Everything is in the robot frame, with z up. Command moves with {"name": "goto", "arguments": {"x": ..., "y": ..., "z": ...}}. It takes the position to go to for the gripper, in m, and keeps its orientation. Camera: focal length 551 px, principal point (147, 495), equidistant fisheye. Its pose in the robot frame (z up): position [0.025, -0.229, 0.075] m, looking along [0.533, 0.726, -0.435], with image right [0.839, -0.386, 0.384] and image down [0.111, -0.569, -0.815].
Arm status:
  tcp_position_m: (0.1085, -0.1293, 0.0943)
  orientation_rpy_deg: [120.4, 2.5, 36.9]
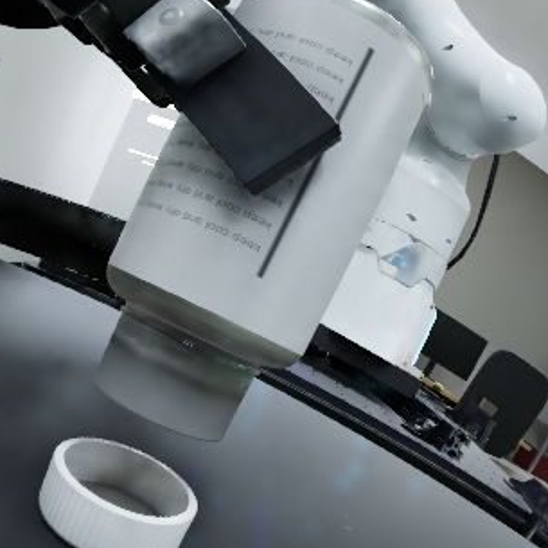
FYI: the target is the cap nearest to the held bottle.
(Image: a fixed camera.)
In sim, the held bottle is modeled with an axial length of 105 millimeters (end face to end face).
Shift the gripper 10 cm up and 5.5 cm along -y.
{"name": "goto", "arguments": {"x": 0.1085, "y": -0.1843, "z": 0.1943}}
